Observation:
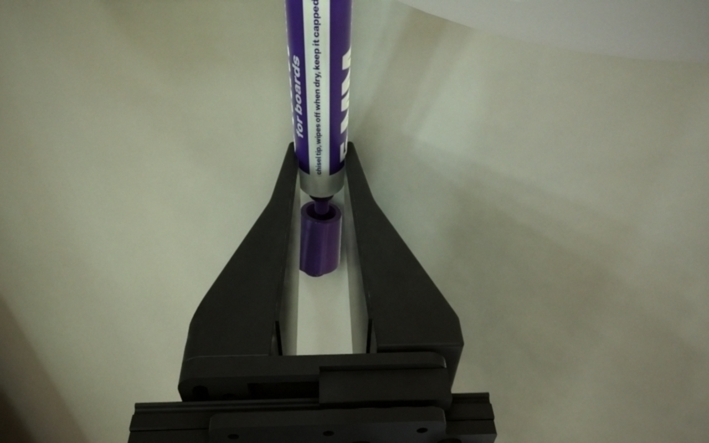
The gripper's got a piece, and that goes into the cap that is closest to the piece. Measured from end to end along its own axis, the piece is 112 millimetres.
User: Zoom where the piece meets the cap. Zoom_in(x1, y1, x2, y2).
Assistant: zoom_in(250, 120, 390, 260)
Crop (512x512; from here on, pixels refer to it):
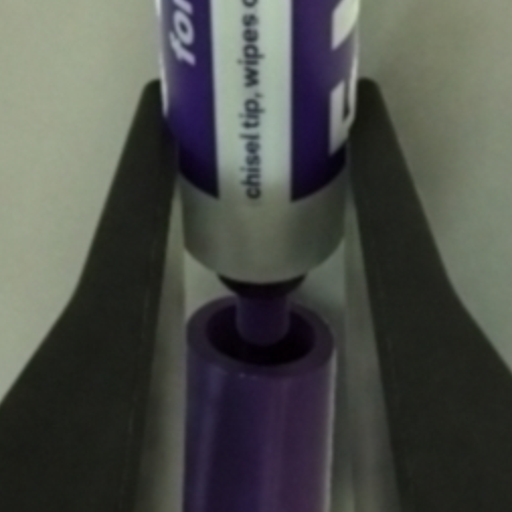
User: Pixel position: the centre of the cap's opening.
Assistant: [260, 333]
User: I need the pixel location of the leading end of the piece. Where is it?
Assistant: [263, 336]
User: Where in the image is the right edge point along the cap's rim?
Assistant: [316, 339]
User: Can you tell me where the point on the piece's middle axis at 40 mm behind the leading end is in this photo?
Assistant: [258, 57]
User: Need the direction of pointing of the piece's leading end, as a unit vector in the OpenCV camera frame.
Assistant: [-0.04, 0.58, 0.82]
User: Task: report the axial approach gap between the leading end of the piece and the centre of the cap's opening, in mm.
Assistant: 1.2 mm
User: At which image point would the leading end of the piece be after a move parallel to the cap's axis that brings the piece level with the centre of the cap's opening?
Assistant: [262, 346]
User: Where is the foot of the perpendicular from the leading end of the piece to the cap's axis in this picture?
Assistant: [261, 323]
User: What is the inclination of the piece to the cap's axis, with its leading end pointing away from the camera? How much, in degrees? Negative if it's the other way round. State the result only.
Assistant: +20
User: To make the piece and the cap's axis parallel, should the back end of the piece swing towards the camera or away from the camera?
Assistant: Away
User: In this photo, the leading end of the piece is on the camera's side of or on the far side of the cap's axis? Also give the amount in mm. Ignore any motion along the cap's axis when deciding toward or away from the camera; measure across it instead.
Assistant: Camera's side, 2.3 mm
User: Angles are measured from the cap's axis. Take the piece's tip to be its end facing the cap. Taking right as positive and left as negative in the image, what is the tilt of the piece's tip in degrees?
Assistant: 4°
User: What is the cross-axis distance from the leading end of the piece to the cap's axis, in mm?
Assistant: 2.3 mm
